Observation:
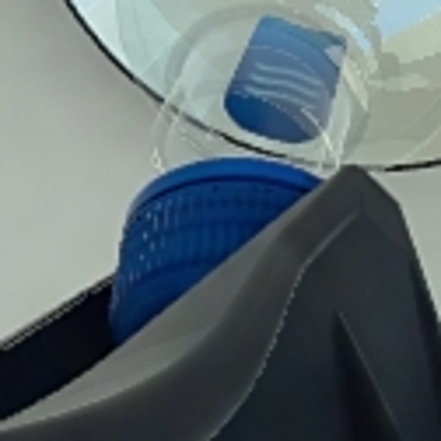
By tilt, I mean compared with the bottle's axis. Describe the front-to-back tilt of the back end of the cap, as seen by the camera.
Leaning away from the camera
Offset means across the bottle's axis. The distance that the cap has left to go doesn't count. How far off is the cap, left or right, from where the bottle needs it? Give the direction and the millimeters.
3.7 mm right
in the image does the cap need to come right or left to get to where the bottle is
left
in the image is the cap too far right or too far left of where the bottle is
too far right
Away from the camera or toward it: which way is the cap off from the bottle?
away
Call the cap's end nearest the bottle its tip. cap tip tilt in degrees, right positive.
-12
